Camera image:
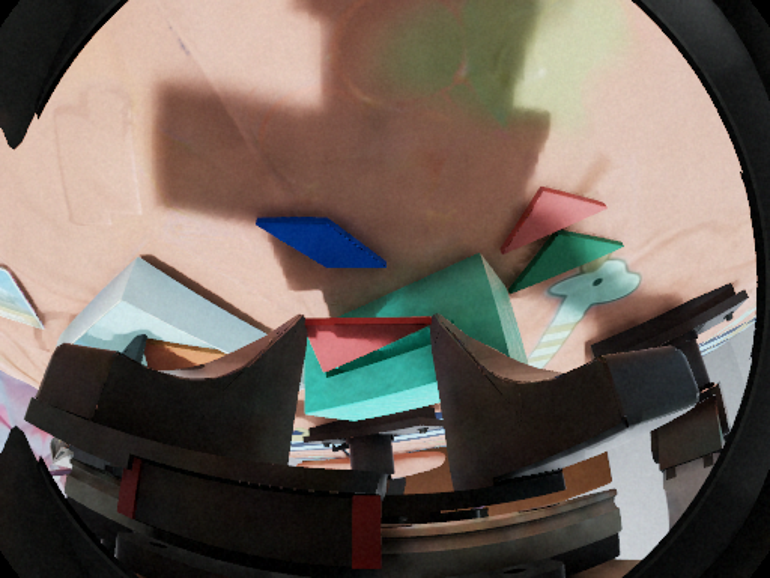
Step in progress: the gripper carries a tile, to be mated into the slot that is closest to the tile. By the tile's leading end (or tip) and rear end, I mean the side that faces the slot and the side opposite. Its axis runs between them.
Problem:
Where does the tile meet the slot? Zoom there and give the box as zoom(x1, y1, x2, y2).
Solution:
zoom(260, 220, 510, 470)
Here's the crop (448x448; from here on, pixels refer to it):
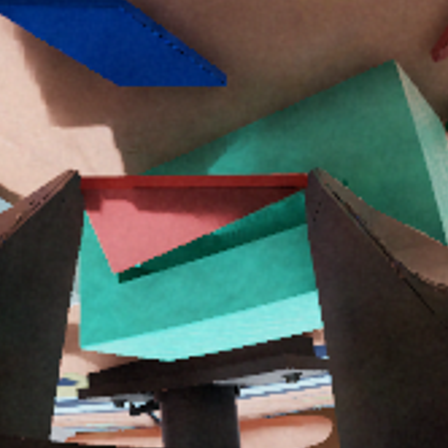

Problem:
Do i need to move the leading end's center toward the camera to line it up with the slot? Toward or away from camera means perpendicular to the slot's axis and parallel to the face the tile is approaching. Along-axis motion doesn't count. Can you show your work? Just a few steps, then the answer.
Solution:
Leading end at (197, 232), slot at (219, 239)
Gap along the axis ≈ 6.8 mm
Pushed straight in, it lands at (211, 237)
Its miss has a component of 8.2 px away from the camera
Scale that way ≈ 2.48 px/mm
Offset = 8.2 / 2.48 = 3.3 mm
Answer: yes

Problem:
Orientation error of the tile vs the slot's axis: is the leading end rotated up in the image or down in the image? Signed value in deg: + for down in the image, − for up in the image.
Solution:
1

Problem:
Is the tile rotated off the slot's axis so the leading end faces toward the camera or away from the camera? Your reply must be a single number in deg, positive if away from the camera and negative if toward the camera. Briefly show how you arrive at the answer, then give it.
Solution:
If it were straight, the tile would be seen about 42° from end-on
It's seen about 52° from end-on
Its rear end leans 52 - 42 = 10° away from the camera, so its leading end points toward the camera
Answer: -10
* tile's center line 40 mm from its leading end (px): (86, 186)
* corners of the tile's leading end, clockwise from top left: (116, 263), (306, 174), (308, 188), (115, 274)
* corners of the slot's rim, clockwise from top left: (117, 261), (346, 178), (352, 207), (117, 284)
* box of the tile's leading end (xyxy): [115, 174, 308, 274]
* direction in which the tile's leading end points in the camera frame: [0.70, 0.41, 0.58]
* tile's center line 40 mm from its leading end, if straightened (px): (99, 193)
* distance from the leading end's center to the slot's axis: 3.3 mm
